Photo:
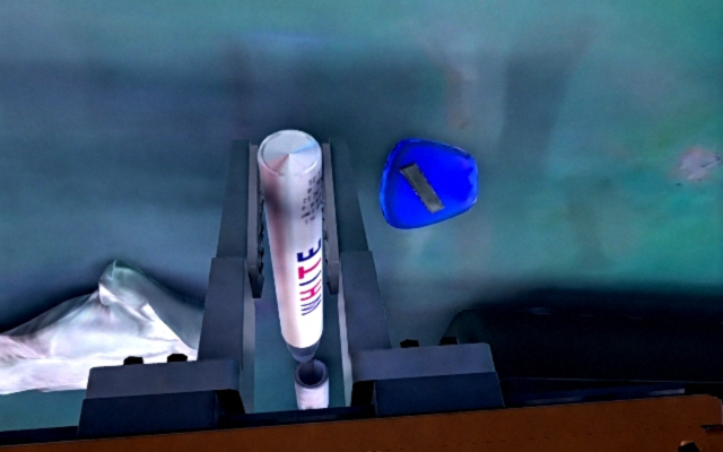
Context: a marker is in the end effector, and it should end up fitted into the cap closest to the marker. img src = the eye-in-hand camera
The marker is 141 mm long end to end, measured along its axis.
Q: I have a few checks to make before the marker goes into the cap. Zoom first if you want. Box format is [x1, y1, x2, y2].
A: [260, 270, 380, 390]
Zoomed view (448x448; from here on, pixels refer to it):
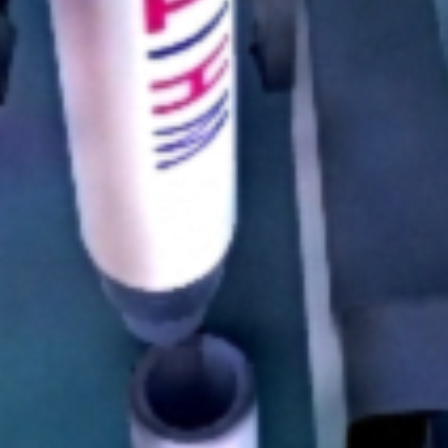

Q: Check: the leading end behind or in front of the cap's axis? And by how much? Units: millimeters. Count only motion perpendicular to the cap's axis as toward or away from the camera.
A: 2.5 mm behind

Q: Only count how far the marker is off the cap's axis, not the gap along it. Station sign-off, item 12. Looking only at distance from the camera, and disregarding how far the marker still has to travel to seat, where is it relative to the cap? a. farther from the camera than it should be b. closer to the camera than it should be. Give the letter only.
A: a

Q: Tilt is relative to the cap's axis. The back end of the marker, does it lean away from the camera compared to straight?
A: No

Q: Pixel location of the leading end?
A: (166,341)

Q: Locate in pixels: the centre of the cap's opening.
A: (191,387)

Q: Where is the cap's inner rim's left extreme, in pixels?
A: (144,392)

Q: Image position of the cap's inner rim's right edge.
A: (238,382)

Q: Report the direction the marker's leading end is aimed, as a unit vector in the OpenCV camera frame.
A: [-0.05, 0.56, 0.83]

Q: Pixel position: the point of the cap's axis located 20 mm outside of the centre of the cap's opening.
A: (185,298)

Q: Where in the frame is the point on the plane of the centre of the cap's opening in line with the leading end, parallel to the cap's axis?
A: (169,370)

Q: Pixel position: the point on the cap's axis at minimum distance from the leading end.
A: (189,358)
